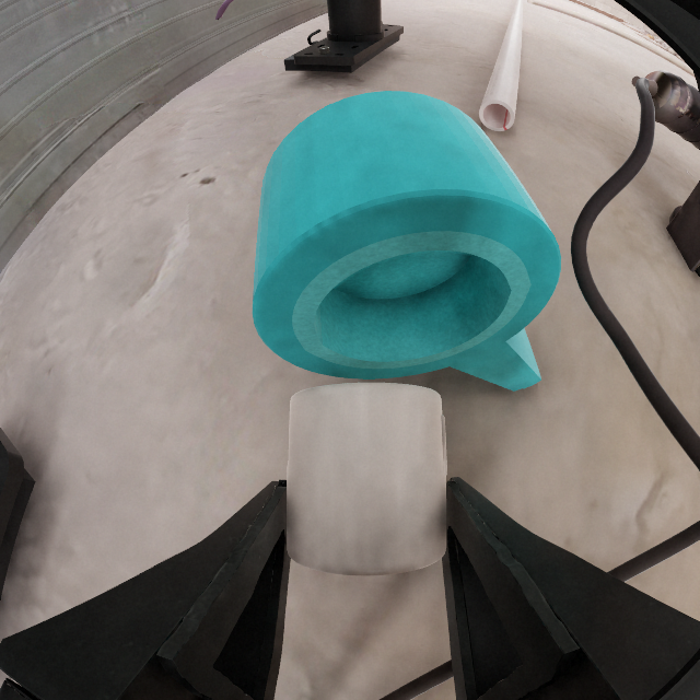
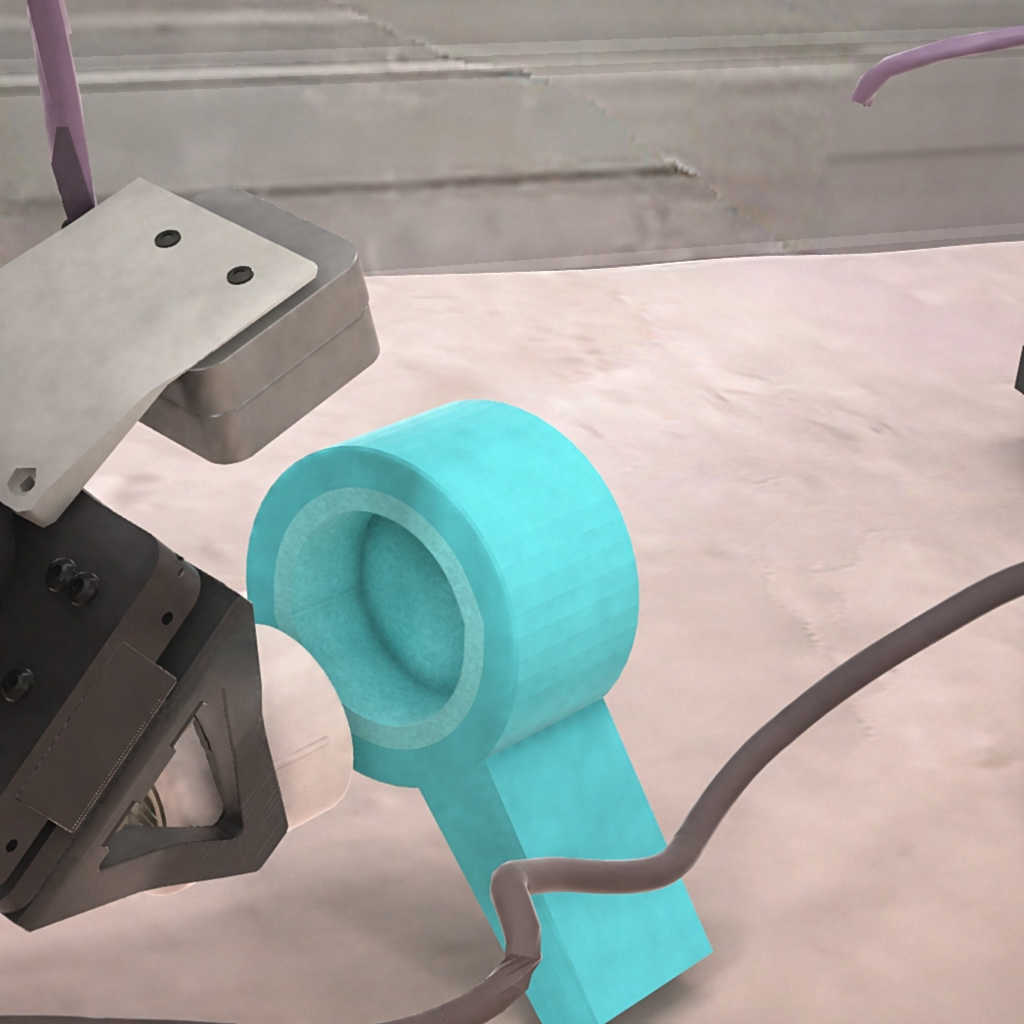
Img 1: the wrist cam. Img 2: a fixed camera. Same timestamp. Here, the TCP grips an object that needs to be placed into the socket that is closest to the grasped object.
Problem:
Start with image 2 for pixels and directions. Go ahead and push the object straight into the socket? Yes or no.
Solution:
No. Tilt the object's tail end 10 degrees to the near side, pivoting on its leading end. Move the object 10.6 mm toward the top of the picture and 25.3 mm to the near side. Then guide it straight in.
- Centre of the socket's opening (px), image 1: (414, 318)
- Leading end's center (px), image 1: (365, 398)
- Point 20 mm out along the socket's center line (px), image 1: (432, 401)
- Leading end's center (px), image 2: (287, 716)
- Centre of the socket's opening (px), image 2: (376, 619)
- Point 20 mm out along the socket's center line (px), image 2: (310, 648)
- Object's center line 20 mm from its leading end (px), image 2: (212, 754)
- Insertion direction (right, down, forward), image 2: [0.61, -0.26, 0.75]
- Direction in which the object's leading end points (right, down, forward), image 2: [0.70, -0.33, 0.63]
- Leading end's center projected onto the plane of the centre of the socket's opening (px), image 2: (317, 702)
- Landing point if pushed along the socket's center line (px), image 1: (361, 367)
